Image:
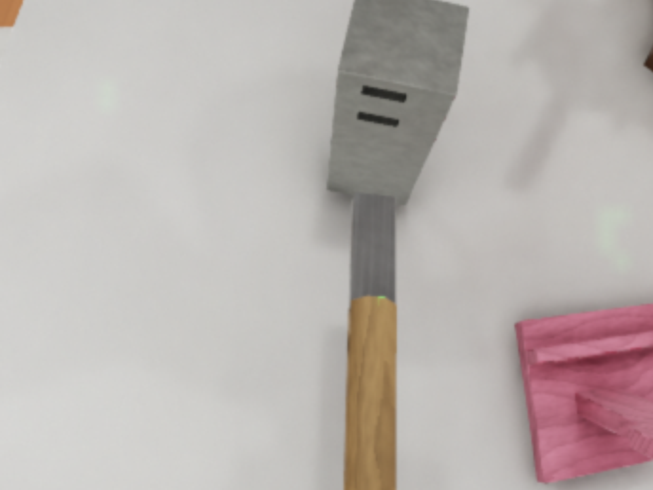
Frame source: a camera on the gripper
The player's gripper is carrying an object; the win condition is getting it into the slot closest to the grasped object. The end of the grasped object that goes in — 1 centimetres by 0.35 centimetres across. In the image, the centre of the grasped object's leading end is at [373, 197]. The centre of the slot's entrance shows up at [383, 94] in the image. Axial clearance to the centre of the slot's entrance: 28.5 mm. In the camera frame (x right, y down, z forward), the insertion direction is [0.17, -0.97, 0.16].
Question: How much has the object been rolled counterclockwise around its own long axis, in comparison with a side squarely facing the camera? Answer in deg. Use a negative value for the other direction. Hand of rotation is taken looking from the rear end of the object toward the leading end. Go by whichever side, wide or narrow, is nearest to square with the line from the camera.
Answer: -10
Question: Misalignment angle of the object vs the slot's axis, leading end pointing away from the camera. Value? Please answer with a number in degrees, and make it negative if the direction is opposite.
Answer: 14
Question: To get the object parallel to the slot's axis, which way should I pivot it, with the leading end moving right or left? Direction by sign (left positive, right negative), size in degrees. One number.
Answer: -8
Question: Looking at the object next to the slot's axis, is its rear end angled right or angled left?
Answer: Right
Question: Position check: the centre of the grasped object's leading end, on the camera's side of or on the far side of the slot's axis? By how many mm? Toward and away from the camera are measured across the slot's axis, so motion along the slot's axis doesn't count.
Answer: 0.7 mm to the camera's side
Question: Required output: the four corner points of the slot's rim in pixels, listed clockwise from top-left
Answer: [362, 85], [407, 94], [404, 102], [361, 94]
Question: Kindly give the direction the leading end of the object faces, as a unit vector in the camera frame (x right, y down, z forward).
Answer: [0.01, -0.92, 0.38]
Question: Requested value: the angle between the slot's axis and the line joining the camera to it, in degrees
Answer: 62
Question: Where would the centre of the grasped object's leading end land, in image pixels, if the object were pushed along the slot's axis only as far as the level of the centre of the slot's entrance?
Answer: [393, 94]
